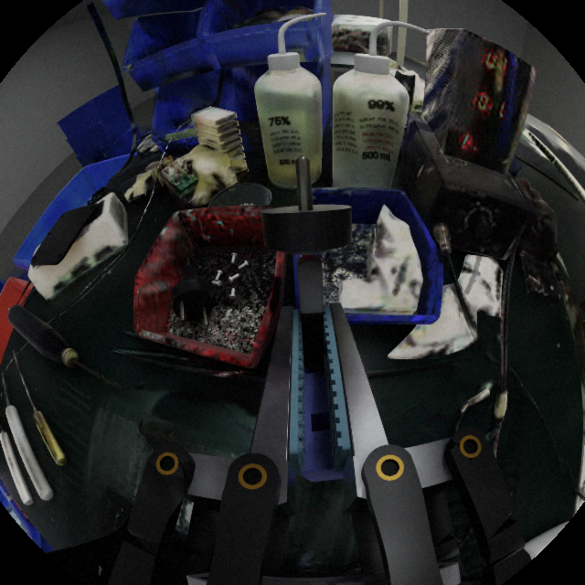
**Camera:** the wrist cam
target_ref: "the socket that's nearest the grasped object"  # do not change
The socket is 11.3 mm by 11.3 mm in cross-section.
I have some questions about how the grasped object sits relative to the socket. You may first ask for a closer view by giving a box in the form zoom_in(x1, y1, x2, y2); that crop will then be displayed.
zoom_in(260, 290, 370, 400)
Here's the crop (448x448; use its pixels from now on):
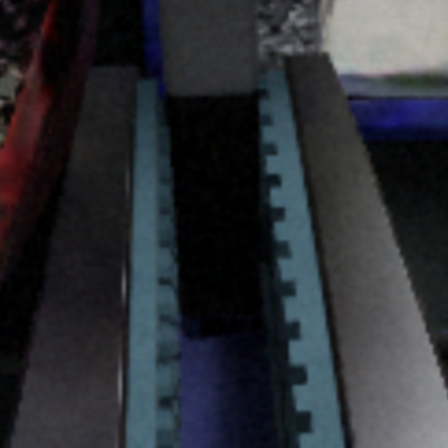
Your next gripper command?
Swing the grasped object's rear end 12 degrees left and 13 degrees toward the camera, pivoting on its leading end. Turn it 2 degrees counterclockwise, as seen from its rear end. Shift the grasped object 0.7 mm right and 2.1 mm away from the camera. Then push it straight in.
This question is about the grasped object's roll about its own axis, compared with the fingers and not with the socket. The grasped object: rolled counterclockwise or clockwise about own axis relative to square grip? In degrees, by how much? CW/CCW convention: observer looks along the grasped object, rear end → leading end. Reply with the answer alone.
clockwise, 2 degrees
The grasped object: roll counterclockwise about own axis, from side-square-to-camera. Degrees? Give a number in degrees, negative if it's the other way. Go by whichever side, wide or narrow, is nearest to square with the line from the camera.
-1
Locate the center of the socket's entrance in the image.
x=227, y=294
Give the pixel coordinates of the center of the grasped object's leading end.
x=220, y=294
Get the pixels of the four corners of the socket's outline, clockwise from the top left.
x=178, y=265, x=269, y=249, x=279, y=326, x=182, y=342
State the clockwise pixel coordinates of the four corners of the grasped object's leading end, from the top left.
x=180, y=269, x=261, y=266, x=264, y=320, x=177, y=322
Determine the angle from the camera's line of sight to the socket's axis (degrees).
36 degrees
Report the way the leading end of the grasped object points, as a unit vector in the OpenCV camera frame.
[0.08, 0.91, 0.40]
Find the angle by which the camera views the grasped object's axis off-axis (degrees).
50 degrees
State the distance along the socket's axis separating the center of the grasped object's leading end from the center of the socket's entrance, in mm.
3.5 mm
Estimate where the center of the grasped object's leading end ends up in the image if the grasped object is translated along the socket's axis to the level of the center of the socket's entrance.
x=226, y=310
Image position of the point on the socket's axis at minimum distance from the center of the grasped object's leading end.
x=222, y=278
